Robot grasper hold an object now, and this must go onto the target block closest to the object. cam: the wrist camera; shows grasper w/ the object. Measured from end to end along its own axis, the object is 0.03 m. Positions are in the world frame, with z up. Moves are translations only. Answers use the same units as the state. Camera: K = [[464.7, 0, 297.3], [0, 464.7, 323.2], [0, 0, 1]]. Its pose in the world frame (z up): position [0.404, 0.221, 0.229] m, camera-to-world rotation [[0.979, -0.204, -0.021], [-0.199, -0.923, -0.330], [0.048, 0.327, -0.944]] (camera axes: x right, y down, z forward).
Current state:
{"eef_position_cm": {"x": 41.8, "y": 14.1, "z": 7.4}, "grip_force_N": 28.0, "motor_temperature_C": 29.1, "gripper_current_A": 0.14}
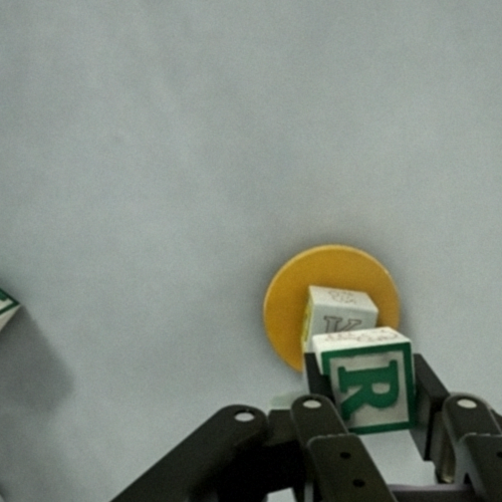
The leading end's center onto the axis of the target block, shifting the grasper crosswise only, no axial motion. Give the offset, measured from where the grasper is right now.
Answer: {"x": 0.0, "y": 0.0, "z": 0.0}
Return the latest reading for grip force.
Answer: 28.0 N
